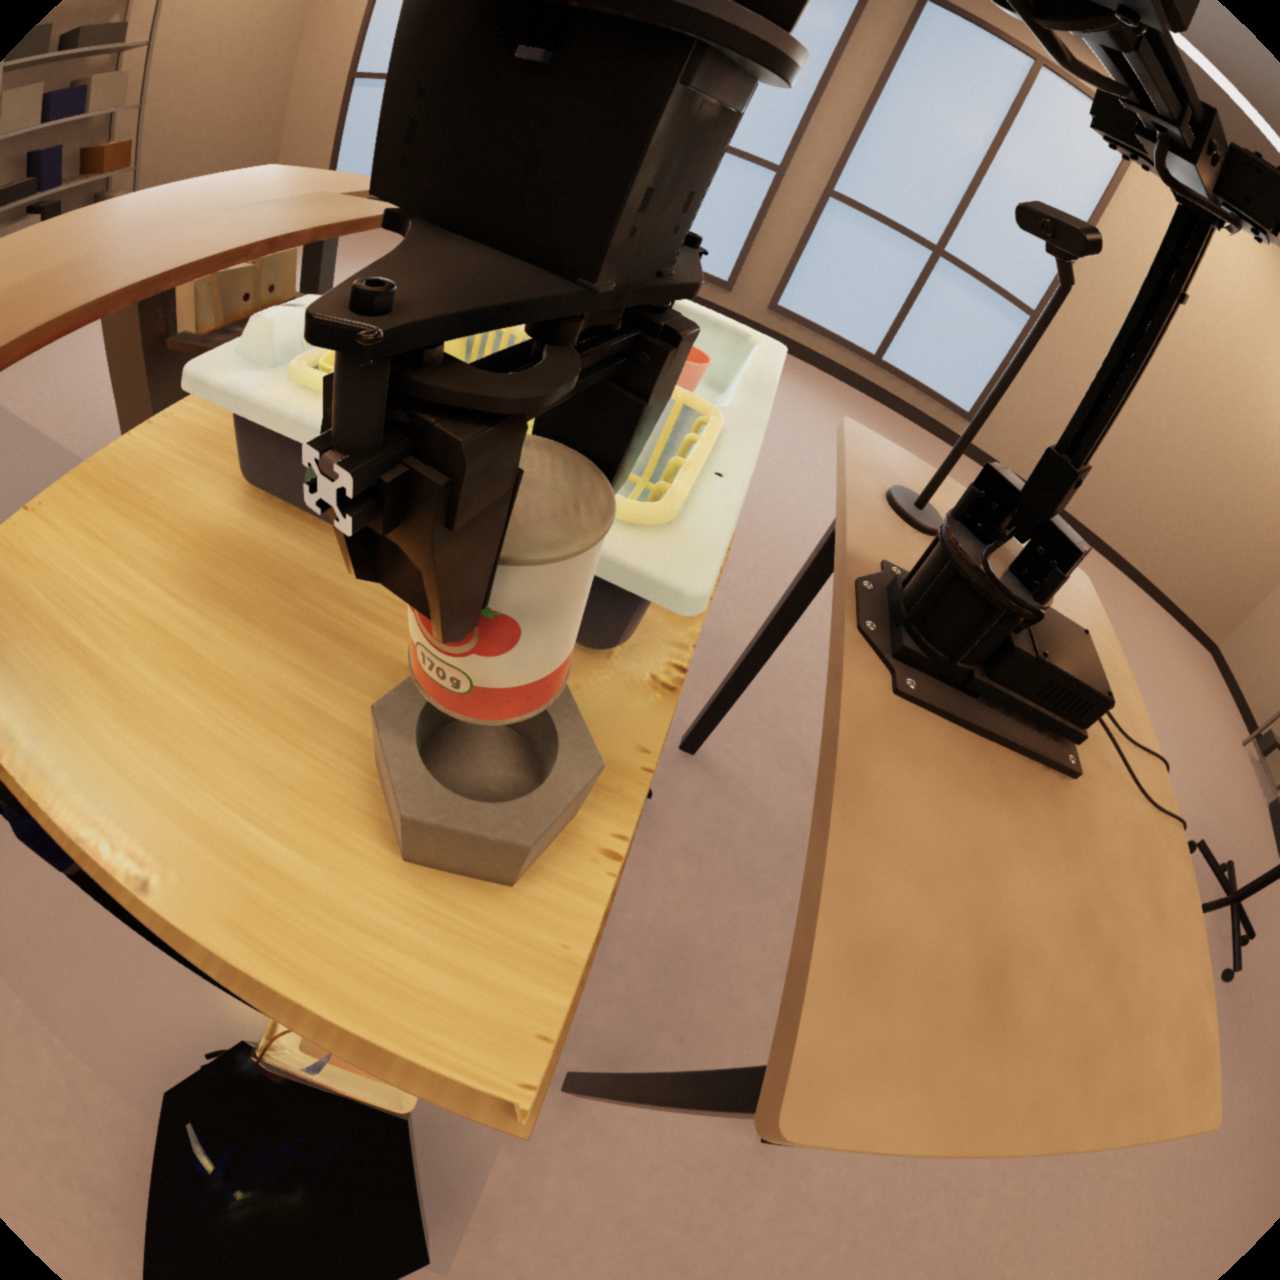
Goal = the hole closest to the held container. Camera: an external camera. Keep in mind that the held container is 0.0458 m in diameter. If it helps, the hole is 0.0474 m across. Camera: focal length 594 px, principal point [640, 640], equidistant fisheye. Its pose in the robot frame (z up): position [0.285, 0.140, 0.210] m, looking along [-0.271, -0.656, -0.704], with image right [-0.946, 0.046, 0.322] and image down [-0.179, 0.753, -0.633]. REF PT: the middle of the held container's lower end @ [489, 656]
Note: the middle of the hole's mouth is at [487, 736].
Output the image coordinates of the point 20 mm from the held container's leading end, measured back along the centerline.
[494, 608]

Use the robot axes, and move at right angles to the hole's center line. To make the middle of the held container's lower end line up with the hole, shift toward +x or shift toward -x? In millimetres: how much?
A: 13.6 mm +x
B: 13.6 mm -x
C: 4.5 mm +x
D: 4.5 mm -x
D

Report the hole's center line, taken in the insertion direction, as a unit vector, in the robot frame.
[0.00, 0.00, -1.00]

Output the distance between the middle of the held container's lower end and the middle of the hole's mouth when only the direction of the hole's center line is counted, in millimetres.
37.0

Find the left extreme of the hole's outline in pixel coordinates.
[417, 719]

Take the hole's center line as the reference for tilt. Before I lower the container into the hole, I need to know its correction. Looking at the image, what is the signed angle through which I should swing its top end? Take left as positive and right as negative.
-4°

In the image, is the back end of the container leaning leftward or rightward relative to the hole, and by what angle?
Leftward, 4°

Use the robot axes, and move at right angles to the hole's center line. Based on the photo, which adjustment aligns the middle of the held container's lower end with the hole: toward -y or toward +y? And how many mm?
3.3 mm +y

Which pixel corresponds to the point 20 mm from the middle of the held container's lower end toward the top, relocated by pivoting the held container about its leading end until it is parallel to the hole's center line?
[500, 608]

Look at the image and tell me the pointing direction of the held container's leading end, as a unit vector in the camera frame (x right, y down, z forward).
[-0.26, 0.63, 0.73]

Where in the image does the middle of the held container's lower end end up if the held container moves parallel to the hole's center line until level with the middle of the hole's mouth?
[475, 725]

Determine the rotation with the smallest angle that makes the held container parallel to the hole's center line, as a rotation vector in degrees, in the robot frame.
[1, -4, 0]

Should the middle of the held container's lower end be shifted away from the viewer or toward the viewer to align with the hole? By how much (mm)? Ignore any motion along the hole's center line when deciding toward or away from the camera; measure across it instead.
3.0 mm toward

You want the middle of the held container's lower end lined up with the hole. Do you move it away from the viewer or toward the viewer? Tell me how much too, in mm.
3.0 mm toward

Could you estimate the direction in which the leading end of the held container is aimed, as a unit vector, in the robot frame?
[-0.07, -0.01, -1.00]
